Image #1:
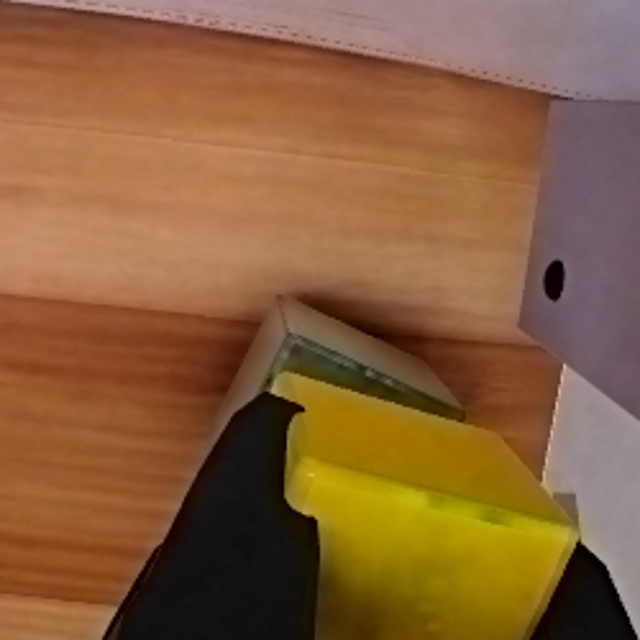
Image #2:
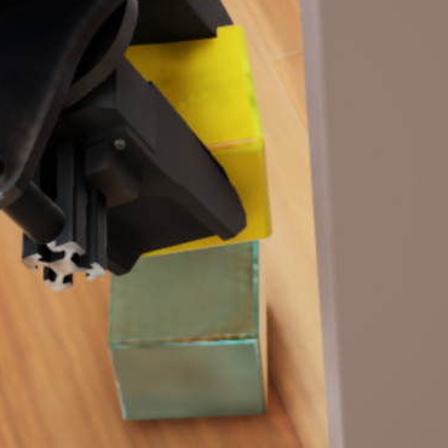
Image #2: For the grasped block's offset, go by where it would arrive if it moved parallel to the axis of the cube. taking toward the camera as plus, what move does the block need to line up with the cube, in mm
+2.6 mm
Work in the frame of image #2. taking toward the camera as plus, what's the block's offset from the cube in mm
-2.6 mm
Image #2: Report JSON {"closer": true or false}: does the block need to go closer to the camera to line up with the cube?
{"closer": true}
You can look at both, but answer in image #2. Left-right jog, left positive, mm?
2.9 mm
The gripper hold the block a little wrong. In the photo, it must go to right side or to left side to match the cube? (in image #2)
Left side
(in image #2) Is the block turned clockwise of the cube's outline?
No.
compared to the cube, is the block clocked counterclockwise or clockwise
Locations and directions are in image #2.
counterclockwise
